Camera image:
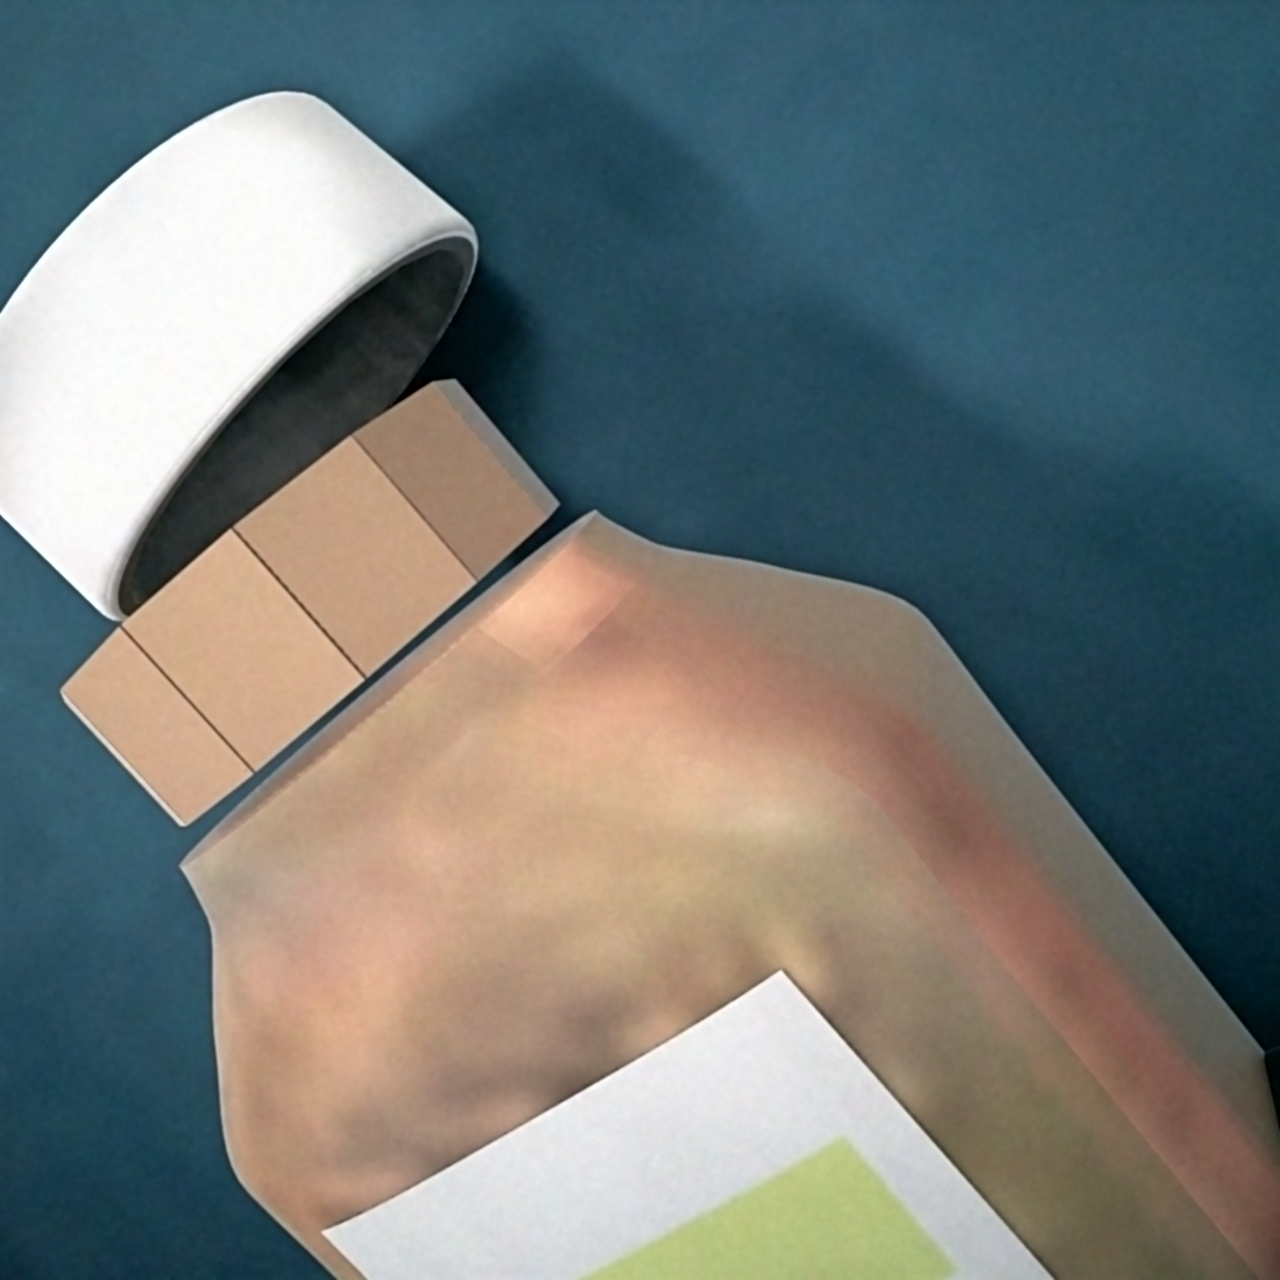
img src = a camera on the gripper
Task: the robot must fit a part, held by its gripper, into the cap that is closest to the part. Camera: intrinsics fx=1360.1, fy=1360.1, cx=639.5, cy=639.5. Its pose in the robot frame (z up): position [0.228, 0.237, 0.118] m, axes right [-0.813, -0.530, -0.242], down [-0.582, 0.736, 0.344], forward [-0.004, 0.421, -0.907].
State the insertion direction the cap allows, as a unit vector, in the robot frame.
[0.99, -0.13, 0.00]
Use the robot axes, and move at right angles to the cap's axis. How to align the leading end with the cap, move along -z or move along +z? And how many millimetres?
-z, 13 mm
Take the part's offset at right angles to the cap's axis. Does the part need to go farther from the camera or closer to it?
Farther from the camera, by 10 mm.
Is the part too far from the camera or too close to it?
Too close to the camera, by 10 mm.
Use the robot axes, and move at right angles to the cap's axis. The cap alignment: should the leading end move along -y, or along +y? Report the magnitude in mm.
-y, 2 mm
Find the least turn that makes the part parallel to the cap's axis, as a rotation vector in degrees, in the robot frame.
[0, 1, 9]
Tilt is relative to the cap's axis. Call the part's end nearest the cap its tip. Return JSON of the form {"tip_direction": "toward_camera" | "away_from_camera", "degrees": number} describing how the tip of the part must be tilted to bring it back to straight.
{"tip_direction": "away_from_camera", "degrees": 5}
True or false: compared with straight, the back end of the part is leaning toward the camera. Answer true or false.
false
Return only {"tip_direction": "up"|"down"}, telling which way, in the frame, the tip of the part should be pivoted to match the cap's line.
{"tip_direction": "down"}
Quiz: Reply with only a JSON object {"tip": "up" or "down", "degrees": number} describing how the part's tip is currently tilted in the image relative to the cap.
{"tip": "up", "degrees": 7}
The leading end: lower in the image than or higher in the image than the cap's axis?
lower
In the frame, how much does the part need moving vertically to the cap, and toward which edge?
8 mm, toward the top edge
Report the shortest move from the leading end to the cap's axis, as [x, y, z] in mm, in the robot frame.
[-0.2, -2.0, -12.6]
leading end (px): (263, 537)
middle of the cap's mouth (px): (305, 431)
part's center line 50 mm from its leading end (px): (705, 1037)
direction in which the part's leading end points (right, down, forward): [-0.64, -0.76, -0.14]
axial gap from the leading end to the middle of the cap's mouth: 5 mm
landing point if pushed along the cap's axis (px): (208, 488)
